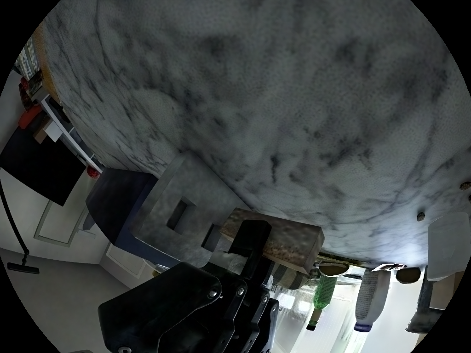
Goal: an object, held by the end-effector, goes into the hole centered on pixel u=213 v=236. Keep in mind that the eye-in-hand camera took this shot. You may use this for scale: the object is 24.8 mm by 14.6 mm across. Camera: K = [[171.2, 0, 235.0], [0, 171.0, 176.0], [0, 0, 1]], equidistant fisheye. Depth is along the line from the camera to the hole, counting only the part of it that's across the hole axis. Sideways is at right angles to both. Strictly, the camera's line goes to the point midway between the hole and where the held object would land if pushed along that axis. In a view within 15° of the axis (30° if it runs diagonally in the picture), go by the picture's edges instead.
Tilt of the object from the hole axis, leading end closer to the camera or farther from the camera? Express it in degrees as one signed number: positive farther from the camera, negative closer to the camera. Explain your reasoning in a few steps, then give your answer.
If it were straight, the object would be seen about 46° from end-on
It's seen about 41° from end-on
Its back end leans 46 - 41 = 5° closer to the camera, so its leading end points farther from the camera
=> +5
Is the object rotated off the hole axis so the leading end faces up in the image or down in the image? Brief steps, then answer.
Leading end at x=231, y=223
50 mm back along its center line: x=280, y=240
If it were straight, that would be at x=286, y=232
The difference has a component of 9.9 px down in the image
At about 1.54 px/mm, that's 9.9 / 1.54 = 6.4 mm
Its back end leans asin(6.4 / 50) = 7° that way, so its leading end points up in the image
=> up
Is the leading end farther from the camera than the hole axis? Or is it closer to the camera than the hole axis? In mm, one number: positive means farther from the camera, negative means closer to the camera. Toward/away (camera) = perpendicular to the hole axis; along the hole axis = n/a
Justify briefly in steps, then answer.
Leading end at x=231, y=223, hole at x=213, y=236
Gap along the axis ≈ 11.6 mm
Pushed straight in, it lands at x=222, y=221
Its miss has a component of 4.9 px farther from the camera
Scale that way ≈ 0.86 px/mm
Offset = 4.9 / 0.86 = 5.7 mm
=> +5.7
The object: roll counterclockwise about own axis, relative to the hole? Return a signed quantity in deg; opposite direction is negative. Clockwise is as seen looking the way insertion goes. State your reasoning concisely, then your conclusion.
Across its leading end, its midline runs from x=222, y=235 to x=240, y=211
Matched to the hole, that would run from x=224, y=236 to x=238, y=210
So it's rolled about 7° clockwise
=> -7
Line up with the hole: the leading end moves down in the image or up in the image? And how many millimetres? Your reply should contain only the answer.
down, 14.5 mm
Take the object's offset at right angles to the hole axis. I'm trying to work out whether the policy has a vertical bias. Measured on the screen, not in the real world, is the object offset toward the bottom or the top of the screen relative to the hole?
Top
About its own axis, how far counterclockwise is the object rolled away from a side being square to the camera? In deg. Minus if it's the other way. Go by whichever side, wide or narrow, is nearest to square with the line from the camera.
-19
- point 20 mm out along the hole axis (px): x=230, y=241
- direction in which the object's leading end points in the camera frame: [-0.62, -0.03, 0.78]
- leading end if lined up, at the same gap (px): x=222, y=239
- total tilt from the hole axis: 9°
